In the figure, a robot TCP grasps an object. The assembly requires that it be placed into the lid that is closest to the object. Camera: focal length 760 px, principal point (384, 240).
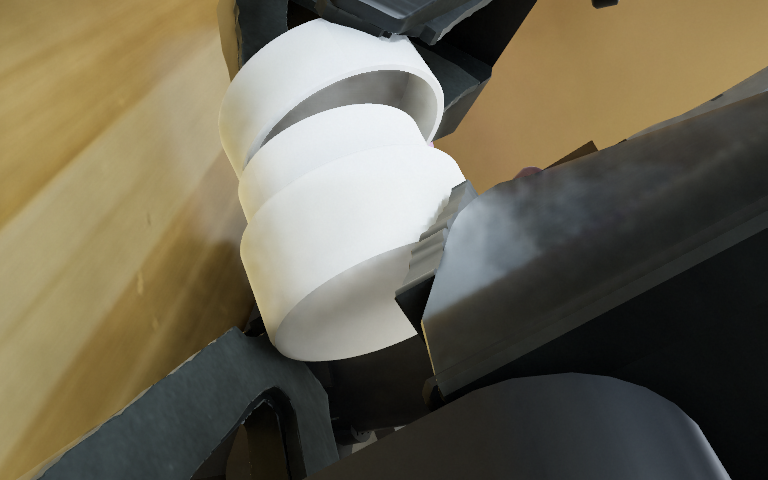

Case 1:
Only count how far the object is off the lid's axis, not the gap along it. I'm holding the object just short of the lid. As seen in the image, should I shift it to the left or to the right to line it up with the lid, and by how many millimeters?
To the right, 3.8 mm
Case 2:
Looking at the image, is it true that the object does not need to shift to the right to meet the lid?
No
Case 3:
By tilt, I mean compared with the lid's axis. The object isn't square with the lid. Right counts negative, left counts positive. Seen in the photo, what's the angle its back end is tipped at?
5°
